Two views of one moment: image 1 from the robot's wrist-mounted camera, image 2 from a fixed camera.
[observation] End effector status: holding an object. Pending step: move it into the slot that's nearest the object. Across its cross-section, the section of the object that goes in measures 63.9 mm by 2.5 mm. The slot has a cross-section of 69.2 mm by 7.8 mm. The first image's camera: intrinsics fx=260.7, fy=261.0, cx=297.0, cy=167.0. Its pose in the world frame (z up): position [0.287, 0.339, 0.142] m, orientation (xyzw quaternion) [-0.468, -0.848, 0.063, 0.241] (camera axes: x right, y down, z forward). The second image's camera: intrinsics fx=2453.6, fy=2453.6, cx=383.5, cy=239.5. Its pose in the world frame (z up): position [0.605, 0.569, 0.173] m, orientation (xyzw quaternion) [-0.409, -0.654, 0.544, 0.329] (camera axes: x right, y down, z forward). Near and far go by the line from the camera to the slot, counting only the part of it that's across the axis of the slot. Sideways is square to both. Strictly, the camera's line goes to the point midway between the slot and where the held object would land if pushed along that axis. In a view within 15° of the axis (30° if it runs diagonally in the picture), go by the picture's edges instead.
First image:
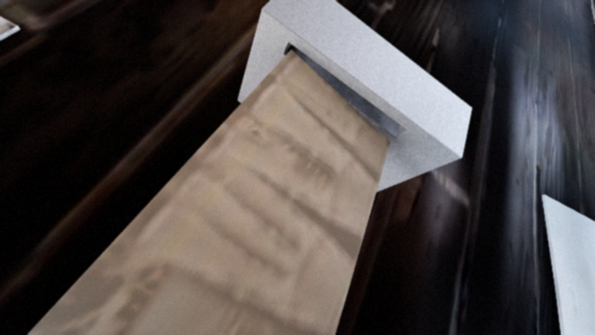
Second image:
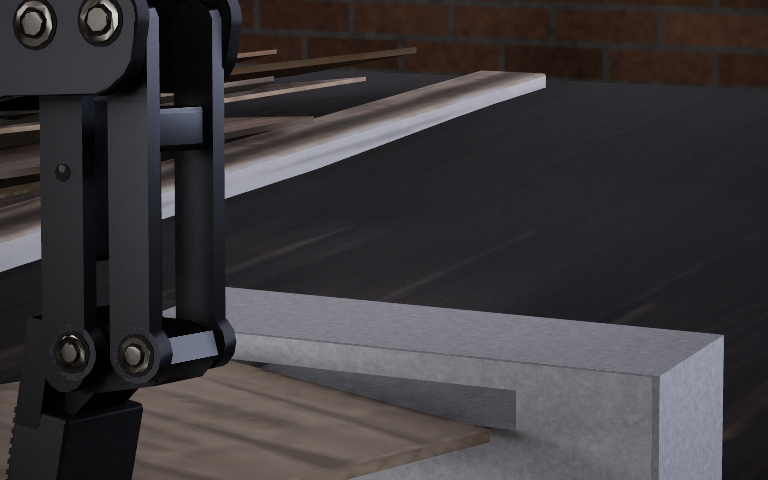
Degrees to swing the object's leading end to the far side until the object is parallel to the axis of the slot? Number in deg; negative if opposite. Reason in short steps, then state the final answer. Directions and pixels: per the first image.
If it were straight, the object would be seen about 45° from end-on
It's seen about 37° from end-on
Its rear end leans 45 - 37 = 8° to the near side, so its leading end points to the far side
So: -8
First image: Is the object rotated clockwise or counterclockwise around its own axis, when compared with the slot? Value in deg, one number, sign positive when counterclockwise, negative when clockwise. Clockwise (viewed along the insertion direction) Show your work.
Across its leading end, its midline runs from (290, 51) to (388, 142)
Matched to the slot, that would run from (285, 58) to (395, 138)
So it's rolled about 8° clockwise
So: -8
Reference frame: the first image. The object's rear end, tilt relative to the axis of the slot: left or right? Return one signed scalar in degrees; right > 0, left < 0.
1
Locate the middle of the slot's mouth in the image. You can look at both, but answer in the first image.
(345, 92)
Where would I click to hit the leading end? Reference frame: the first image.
(342, 99)
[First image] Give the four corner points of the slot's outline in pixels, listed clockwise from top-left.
(288, 41), (407, 129), (396, 136), (283, 54)
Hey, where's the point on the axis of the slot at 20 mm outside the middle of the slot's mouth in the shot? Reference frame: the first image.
(329, 120)
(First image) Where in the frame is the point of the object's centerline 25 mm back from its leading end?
(324, 133)
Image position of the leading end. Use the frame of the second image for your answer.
(343, 396)
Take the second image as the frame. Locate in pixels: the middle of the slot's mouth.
(354, 391)
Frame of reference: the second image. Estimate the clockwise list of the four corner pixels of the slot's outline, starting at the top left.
(202, 355), (516, 390), (516, 430), (203, 393)
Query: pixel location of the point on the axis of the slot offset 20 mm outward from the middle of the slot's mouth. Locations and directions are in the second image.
(306, 416)
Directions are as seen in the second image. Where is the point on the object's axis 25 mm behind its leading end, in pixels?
(280, 409)
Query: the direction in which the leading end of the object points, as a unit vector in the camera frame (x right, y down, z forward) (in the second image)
[0.45, -0.04, 0.89]
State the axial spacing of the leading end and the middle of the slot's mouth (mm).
5.5
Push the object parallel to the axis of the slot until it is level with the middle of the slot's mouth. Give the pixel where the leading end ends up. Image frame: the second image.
(356, 390)
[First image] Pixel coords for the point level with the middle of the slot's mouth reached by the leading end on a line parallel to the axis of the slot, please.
(346, 92)
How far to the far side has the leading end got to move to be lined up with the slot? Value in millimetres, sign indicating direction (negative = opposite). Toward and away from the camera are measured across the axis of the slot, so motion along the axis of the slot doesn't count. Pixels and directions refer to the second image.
0.5
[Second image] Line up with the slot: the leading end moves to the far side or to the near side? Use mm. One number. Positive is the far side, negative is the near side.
0.5
